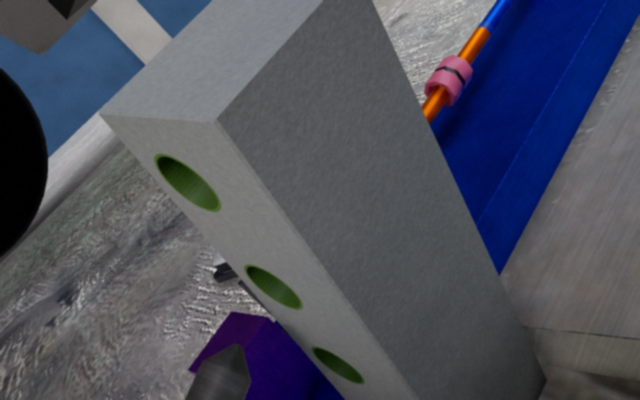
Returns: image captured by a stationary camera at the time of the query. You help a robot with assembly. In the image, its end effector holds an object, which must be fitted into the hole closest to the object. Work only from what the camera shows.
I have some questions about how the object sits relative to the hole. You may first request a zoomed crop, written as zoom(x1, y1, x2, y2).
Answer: zoom(150, 190, 360, 400)
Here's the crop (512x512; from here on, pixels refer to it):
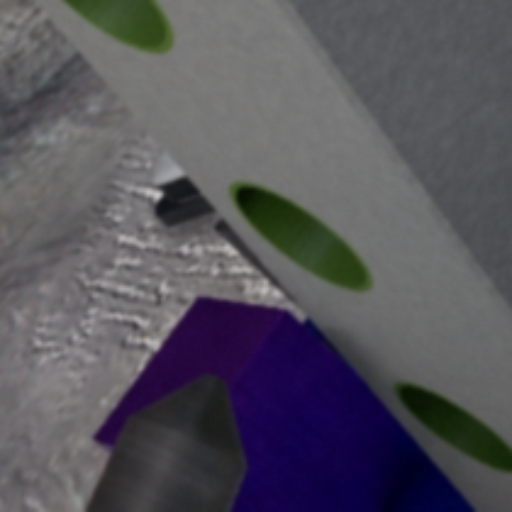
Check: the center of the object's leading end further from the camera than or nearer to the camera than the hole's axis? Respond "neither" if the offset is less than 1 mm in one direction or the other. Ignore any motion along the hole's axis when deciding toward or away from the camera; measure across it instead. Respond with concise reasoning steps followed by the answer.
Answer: Leading end at x=215, y=378, hole at x=300, y=237
Gap along the axis ≈ 13.0 mm
Pushed straight in, it lands at x=294, y=268
Its miss has a component of 27.8 px further from the camera
Scale that way ≈ 2.91 px/mm
Offset = 27.8 / 2.91 = 9.6 mm
Answer: further
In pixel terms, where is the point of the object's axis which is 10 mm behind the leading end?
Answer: x=170, y=481
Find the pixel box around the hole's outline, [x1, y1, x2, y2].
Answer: [235, 186, 366, 287]
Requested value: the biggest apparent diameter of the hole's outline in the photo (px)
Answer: 159 px
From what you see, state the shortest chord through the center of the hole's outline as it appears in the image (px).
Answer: 45 px
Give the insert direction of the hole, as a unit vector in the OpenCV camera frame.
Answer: [0.54, -0.73, 0.42]
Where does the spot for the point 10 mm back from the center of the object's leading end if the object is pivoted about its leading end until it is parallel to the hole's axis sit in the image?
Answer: x=150, y=468
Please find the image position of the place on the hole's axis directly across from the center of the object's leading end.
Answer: x=216, y=353
